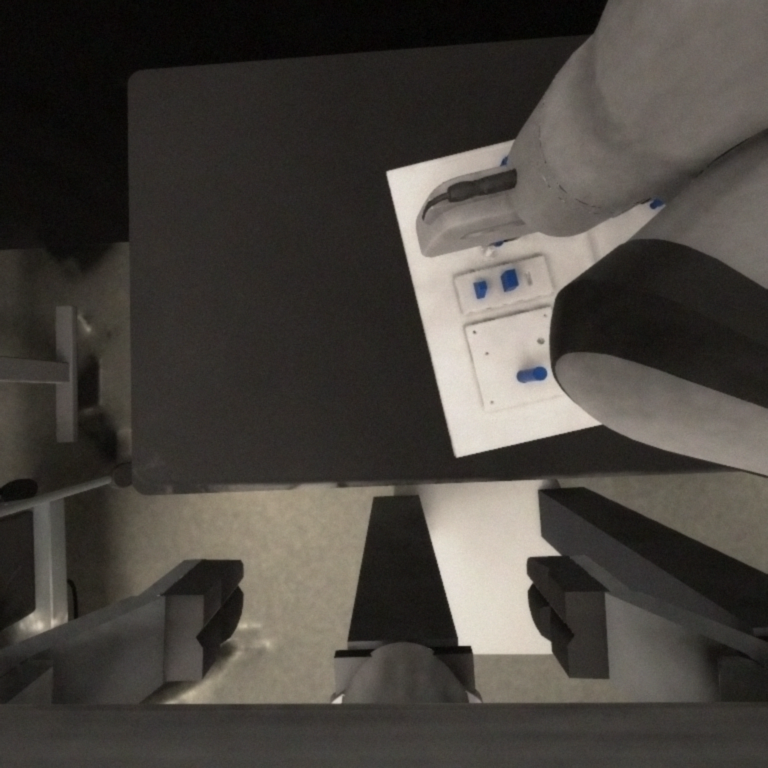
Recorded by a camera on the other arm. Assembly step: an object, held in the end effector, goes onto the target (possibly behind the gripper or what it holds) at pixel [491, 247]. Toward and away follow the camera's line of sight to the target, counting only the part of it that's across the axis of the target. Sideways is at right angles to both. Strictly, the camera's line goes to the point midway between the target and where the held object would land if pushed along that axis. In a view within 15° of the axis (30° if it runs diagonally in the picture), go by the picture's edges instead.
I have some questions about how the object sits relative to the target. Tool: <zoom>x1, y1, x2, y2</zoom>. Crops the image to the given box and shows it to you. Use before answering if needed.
<zoom>470, 200, 570, 300</zoom>
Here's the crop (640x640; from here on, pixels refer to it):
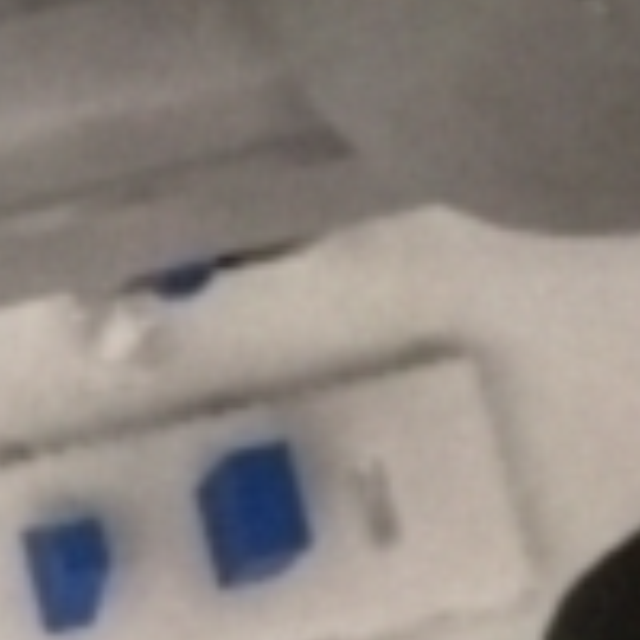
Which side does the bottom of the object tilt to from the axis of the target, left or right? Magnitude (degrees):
Hard to tell from this view: probably between 2° left and 32° right. A closer look or another angle would help.
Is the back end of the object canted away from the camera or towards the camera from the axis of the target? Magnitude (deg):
Hard to tell from this view: somewhere between 2° towards and 32° away. A closer look or another angle would help.
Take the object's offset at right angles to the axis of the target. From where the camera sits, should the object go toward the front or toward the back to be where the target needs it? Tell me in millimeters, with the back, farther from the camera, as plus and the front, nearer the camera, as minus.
+4.7 mm
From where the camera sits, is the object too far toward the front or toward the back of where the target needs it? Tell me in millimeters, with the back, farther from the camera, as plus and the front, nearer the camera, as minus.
-4.7 mm
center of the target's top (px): (140, 305)
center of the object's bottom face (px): (174, 267)
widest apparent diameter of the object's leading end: 78 px
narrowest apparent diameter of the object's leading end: 66 px
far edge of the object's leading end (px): (194, 239)
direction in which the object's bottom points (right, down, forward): [0.06, 0.19, 0.98]
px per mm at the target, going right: 5.2
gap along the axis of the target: 21.7 mm
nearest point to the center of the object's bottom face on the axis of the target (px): (182, 243)
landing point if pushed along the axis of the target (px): (132, 328)
